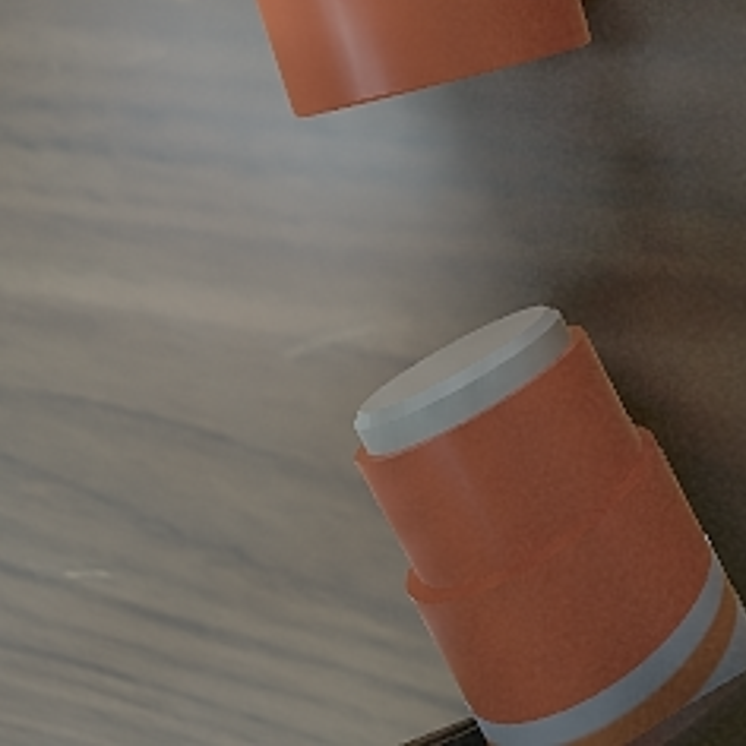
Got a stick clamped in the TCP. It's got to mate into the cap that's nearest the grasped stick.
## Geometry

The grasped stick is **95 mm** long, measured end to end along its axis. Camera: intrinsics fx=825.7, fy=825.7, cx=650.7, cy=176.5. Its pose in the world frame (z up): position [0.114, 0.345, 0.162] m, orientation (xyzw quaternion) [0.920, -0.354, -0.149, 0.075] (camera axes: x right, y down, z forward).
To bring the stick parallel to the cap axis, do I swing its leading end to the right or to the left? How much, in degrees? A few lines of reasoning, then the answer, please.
Leading end at (455, 355)
30 mm back along its center line: (600, 631)
If it were straight, that would be at (541, 628)
The difference has a component of 57.1 px to the right
At about 10.6 px/mm, that's 57.1 / 10.6 = 5.4 mm
Its tail end leans asin(5.4 / 30) = 10° that way, so its leading end points to the left
Answer: 10 degrees right

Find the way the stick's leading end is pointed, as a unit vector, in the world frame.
[0.26, 0.96, -0.06]

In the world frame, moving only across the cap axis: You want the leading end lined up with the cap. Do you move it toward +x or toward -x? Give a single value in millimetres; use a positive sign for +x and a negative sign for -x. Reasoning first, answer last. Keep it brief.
Move to the right ≈ 6.6 mm, along [0.75, -0.42, -0.50]
Move further from the camera ≈ -1.0 mm, along [-0.44, 0.25, -0.87]
x: 6.6 × 0.75 + -1.0 × -0.44 = 5.4 mm
Answer: 5.4

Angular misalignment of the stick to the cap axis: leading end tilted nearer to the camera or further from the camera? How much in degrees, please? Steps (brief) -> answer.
Leading end at (455, 355)
30 mm back along its center line: (600, 631)
If it were straight, that would be at (541, 628)
The difference has a component of 35.2 px nearer to the camera
At about 6.82 px/mm, that's 35.2 / 6.82 = 5.2 mm
Its tail end leans asin(5.2 / 30) = 10° that way, so its leading end points further from the camera
Answer: 10 degrees further
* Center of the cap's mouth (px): (448, 79)
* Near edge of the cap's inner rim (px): (456, 80)
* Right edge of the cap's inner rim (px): (576, 46)
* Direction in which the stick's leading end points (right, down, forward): [-0.45, -0.89, -0.06]
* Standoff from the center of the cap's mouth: 24.8 mm
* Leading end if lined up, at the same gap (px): (524, 336)
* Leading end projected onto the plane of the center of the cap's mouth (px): (374, 98)
